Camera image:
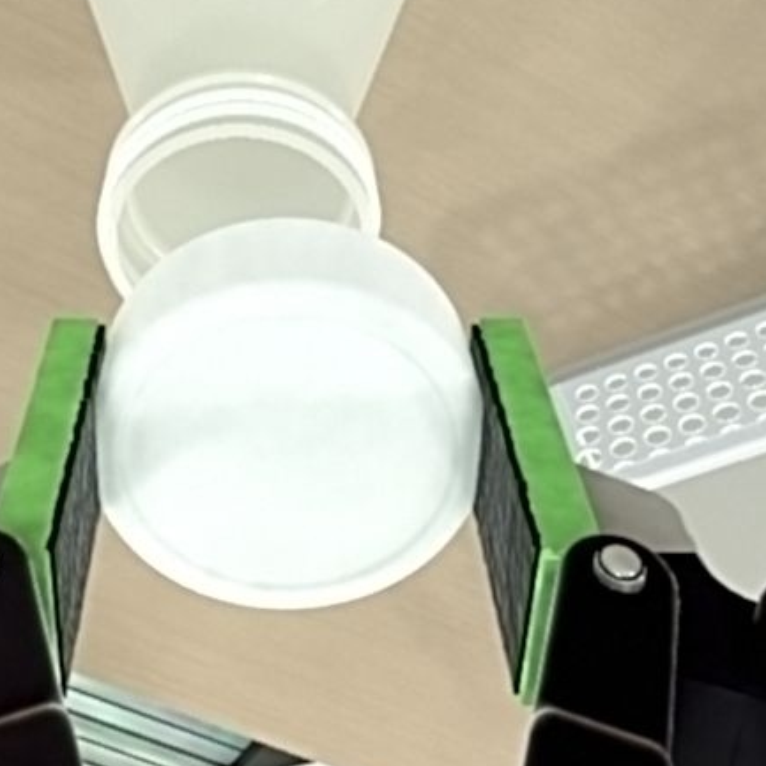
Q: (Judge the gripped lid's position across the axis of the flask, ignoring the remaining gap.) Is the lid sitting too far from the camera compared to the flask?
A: Yes
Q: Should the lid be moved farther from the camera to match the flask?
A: No
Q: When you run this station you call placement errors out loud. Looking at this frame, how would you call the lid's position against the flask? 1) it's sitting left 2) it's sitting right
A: 2
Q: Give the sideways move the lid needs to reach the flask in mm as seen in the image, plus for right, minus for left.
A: -6.9 mm
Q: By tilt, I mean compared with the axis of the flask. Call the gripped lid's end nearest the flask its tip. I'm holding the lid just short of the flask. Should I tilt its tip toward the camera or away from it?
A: Toward the camera.
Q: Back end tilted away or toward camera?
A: toward
